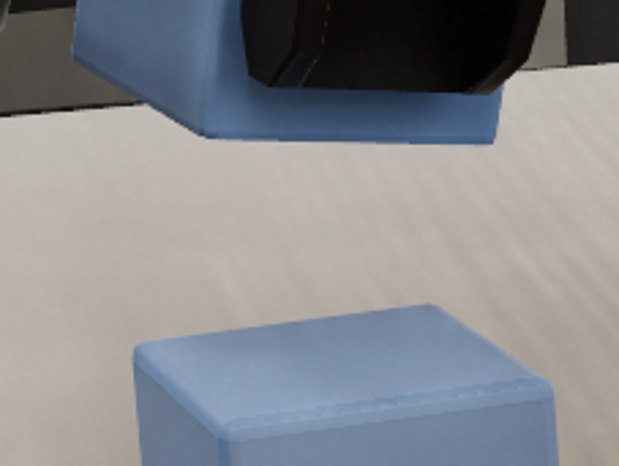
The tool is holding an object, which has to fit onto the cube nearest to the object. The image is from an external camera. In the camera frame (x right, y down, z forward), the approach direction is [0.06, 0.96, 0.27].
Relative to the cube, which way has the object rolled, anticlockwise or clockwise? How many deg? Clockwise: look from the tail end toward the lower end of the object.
9° anticlockwise

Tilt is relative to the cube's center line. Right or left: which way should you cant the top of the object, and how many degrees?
Left, 11 degrees

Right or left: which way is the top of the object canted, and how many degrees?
Right, 11 degrees

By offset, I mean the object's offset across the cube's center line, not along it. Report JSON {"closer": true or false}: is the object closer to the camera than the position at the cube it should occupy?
{"closer": false}

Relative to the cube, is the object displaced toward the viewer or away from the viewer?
Away from the viewer

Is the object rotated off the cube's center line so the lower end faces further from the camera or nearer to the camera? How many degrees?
1° further
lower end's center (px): (280, 101)
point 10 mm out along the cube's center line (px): (329, 243)
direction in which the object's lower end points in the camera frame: [-0.13, 0.95, 0.27]
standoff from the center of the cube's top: 19.4 mm
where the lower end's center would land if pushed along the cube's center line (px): (292, 315)
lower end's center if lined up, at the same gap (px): (323, 134)
